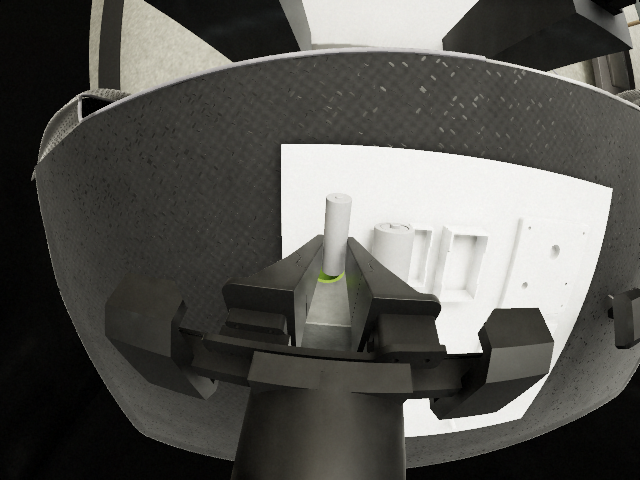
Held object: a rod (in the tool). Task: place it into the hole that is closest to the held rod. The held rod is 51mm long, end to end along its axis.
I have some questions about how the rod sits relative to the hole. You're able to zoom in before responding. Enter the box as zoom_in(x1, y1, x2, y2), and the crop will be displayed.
zoom_in(270, 180, 430, 340)
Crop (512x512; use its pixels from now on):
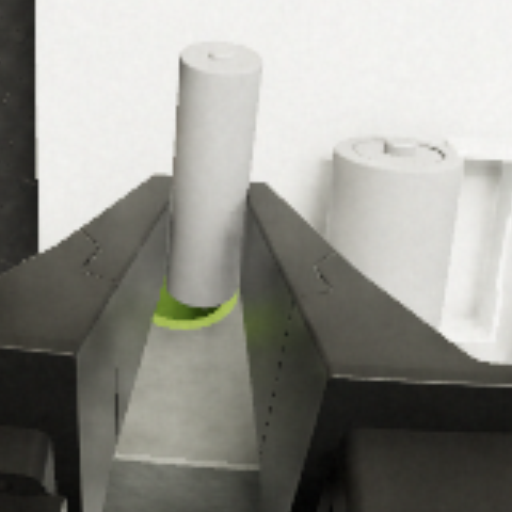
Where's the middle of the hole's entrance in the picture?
(181, 288)
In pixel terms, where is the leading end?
(200, 287)
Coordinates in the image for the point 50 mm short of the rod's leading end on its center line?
(222, 56)
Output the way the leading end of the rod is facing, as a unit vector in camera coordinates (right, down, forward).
[-0.05, 0.85, 0.52]
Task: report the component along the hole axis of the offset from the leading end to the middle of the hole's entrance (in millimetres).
10.0 mm
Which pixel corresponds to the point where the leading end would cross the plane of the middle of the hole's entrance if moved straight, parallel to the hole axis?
(198, 322)
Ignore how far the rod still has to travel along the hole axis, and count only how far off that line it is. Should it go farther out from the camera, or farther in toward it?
Farther out from the camera, 10.1 mm.
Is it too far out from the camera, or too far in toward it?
Too far in toward the camera, 10.1 mm.
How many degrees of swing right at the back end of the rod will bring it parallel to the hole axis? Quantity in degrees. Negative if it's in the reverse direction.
-1
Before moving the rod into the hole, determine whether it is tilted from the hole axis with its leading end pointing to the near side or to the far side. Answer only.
near side
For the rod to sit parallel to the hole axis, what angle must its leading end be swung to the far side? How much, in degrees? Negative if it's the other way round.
5
